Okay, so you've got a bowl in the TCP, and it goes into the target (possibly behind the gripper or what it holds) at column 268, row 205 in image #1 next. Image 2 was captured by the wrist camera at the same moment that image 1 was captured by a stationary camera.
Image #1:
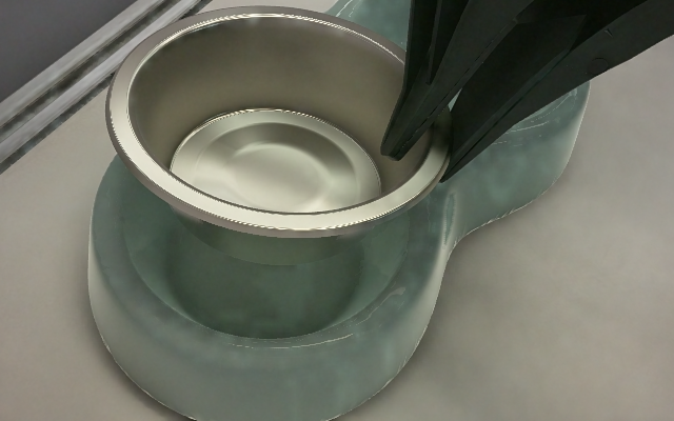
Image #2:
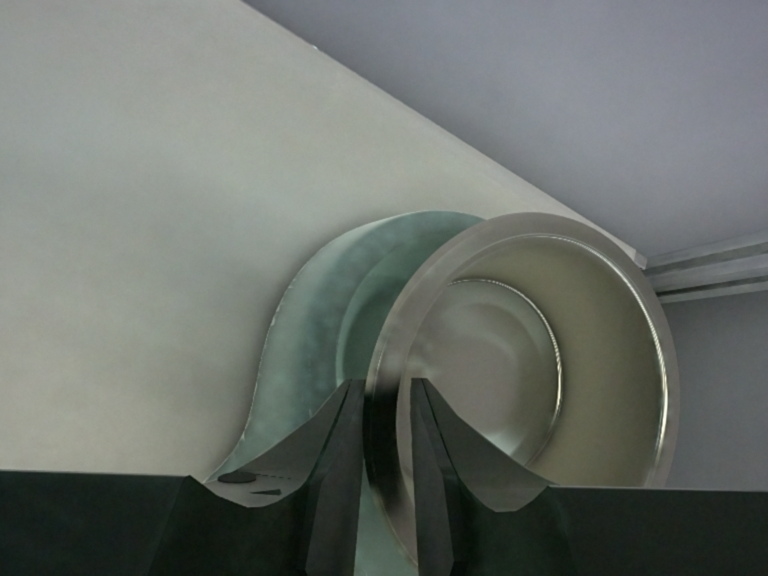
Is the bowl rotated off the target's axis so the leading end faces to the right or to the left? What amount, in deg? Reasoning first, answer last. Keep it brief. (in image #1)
Leading end at (277, 179)
30 mm back along its center line: (283, 127)
If it were straight, that would be at (280, 133)
The difference has a component of 1.6 px to the right
At about 2.53 px/mm, that's 1.6 / 2.53 = 0.6 mm
Its back end leans asin(0.6 / 30) = 1° that way, so its leading end points to the left
Answer: left, 1°
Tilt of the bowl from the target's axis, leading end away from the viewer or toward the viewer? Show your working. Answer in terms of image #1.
If it were straight, the bowl would be seen about 38° from end-on
It's seen about 45° from end-on
Its back end leans 45 - 38 = 7° away from the viewer, so its leading end points toward the viewer
Answer: toward
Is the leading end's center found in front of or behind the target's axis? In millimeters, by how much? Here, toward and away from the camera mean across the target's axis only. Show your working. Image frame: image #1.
Image #1: leading end at (277, 179), target at (268, 205)
Image #2: leading end at (476, 385), target at (468, 364)
Let g be the gap along the axis, d the offset away from image #1's camera, and s the offset to the right in image #1
s ≈ 2.6 mm
In image #1 it looks 11.3 mm out along the axis: 0.58 g + 0.81 d - 0.01 s = 11.3
In image #2 it looks 8.6 mm across the axis (down is positive): 0.99 d + 0.16 s = 8.6
Solving: g = 8.0 mm, d = 8.3 mm
Answer: behind, 8.3 mm
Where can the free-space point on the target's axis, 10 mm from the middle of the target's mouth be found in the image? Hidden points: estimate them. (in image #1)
(269, 191)
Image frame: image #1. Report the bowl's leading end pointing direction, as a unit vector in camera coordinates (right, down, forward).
[-0.14, 0.67, 0.73]
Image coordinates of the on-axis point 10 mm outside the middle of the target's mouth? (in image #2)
(481, 365)
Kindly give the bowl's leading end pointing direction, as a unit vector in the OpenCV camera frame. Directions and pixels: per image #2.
[-0.38, 0.03, 0.93]
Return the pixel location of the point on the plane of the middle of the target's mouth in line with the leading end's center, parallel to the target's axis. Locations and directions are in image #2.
(466, 384)
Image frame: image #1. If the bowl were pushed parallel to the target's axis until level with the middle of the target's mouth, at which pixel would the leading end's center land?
(276, 190)
